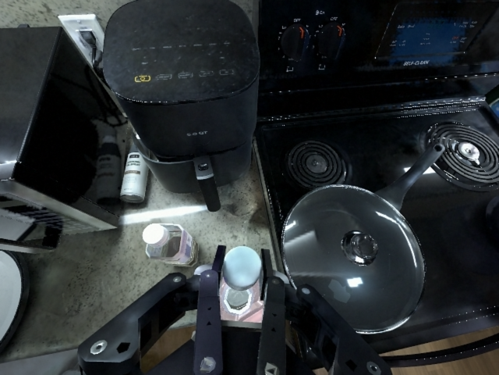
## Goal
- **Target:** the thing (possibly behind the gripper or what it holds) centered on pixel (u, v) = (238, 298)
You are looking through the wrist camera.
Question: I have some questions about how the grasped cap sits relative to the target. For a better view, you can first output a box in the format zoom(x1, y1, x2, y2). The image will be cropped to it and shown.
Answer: zoom(160, 220, 280, 340)
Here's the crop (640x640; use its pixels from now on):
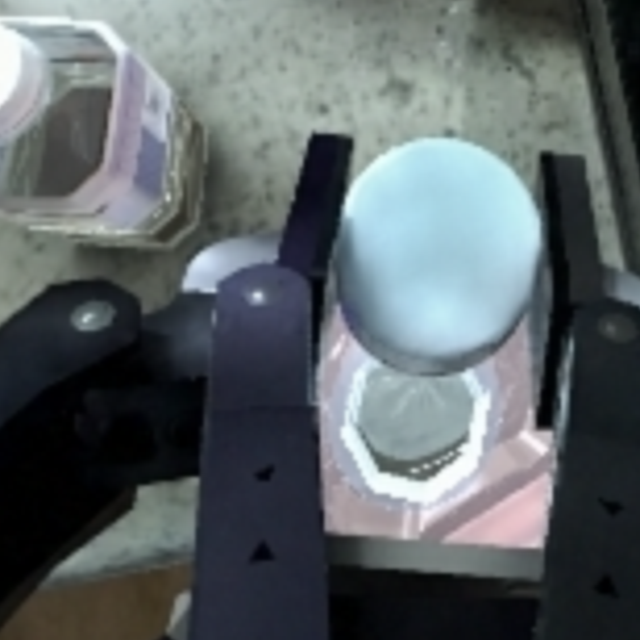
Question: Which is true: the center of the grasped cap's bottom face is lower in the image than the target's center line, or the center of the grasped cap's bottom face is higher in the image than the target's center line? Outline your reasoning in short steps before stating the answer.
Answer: Leading end at x=434, y=267, target at x=416, y=418
Gap along the axis ≈ 33.5 mm
Pushed straight on, it lands at x=431, y=277
Its miss has a component of 140.6 px toward the top of the picture
Scale that way ≈ 6.07 px/mm
Offset = 140.6 / 6.07 = 23.2 mm
So: higher
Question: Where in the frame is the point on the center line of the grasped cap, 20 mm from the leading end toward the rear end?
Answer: x=439, y=248
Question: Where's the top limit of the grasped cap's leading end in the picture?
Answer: x=435, y=164
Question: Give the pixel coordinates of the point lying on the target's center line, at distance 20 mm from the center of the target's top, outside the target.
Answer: x=416, y=426
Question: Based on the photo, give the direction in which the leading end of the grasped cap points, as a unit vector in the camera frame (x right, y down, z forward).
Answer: [-0.07, 0.48, 0.88]
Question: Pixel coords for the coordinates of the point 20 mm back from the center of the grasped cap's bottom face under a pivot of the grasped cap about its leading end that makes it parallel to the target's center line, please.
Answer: x=436, y=259
